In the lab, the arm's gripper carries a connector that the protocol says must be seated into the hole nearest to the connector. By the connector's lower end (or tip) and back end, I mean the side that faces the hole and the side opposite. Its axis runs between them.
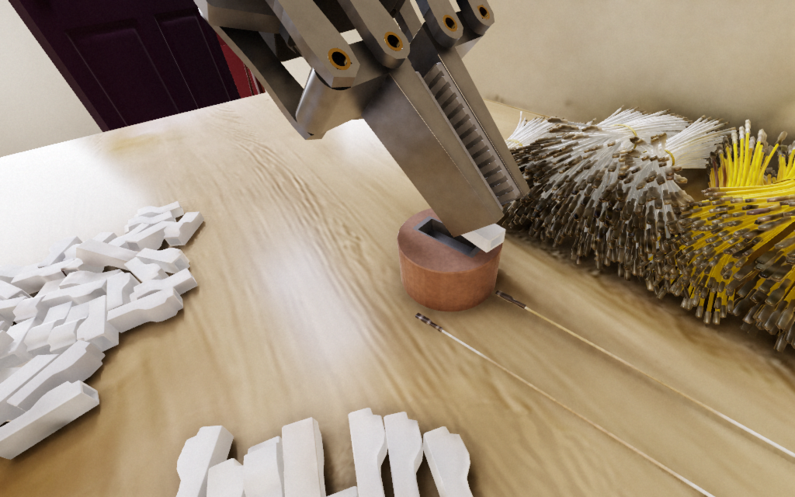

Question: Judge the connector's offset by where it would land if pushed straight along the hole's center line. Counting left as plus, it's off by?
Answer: -9.2 mm
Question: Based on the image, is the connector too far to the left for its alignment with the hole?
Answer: No
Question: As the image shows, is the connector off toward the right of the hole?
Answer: Yes
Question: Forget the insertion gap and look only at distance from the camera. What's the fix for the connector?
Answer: Move it away from the camera.
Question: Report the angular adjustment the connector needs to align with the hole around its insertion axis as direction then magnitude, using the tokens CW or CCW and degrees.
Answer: CCW 12
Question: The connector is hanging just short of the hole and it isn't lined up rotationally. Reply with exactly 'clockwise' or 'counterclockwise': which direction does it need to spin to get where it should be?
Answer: counterclockwise
